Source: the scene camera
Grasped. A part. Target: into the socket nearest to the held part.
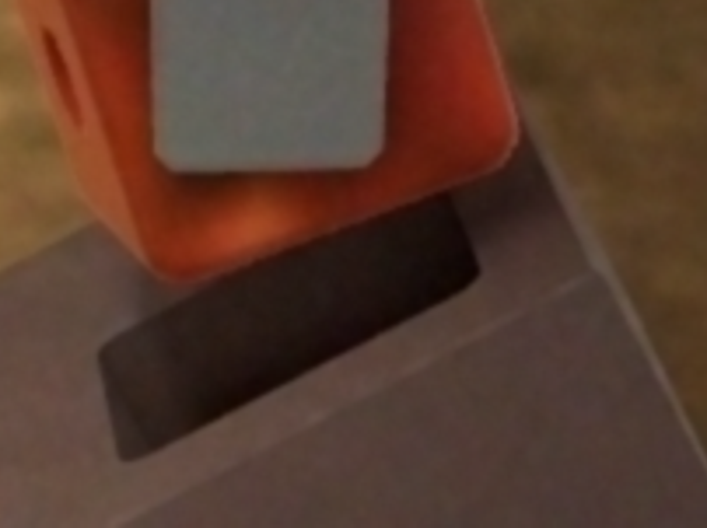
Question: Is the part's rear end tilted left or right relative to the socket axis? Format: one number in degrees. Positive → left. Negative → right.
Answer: -10
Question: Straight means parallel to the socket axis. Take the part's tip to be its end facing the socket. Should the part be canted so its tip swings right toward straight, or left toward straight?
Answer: Right
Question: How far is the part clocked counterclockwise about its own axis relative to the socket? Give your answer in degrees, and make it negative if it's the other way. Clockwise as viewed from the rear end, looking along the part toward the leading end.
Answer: 9
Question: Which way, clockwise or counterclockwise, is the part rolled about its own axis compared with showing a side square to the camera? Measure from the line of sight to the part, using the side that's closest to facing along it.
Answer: Counterclockwise
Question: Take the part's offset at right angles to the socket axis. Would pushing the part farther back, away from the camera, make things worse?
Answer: Yes
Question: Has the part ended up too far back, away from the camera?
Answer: Yes
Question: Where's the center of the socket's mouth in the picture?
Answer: (283, 313)
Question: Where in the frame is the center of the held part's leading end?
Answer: (304, 190)
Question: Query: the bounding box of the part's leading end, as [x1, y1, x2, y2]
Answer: [88, 87, 531, 300]
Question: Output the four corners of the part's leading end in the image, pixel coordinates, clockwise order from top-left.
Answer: (88, 215), (431, 87), (531, 164), (168, 300)
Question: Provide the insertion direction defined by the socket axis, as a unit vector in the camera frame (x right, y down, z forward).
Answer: [0.46, 0.85, 0.23]
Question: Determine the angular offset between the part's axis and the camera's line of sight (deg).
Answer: 74
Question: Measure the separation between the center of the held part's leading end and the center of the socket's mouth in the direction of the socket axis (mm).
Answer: 8.2
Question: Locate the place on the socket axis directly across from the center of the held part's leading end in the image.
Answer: (240, 234)
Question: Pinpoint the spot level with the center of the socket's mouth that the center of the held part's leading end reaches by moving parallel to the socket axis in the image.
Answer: (347, 270)
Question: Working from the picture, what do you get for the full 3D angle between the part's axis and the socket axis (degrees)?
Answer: 10
